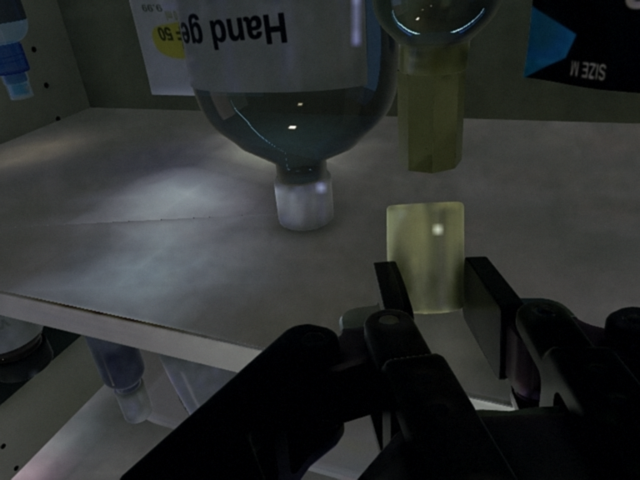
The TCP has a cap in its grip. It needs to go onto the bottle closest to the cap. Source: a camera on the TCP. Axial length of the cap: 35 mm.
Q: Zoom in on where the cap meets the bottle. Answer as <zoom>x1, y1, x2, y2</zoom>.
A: <zoom>320, 90, 530, 300</zoom>
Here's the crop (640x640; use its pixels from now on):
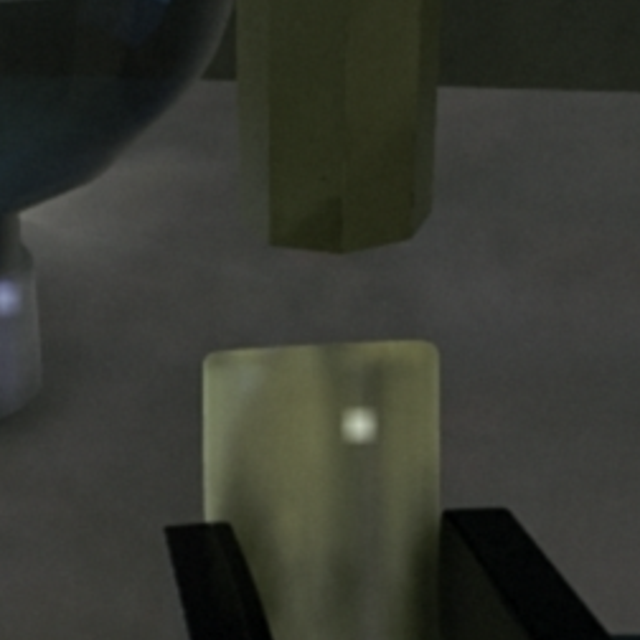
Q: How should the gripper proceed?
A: Tilt the cap's rear end 3° left and 27° farther from the camera, pivoting on its leading end. Move the cap 1.6 mm right and 11.9 mm farther from the camera. Then slide it straight on.
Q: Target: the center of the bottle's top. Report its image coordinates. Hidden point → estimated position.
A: (335, 217)
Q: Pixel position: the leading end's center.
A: (318, 346)
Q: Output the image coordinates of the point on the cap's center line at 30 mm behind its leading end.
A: (328, 622)
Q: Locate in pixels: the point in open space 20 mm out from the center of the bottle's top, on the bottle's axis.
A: (332, 377)
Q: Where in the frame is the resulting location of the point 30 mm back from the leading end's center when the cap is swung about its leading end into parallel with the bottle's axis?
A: (316, 575)
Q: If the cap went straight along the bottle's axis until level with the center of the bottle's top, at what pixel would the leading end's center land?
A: (319, 260)
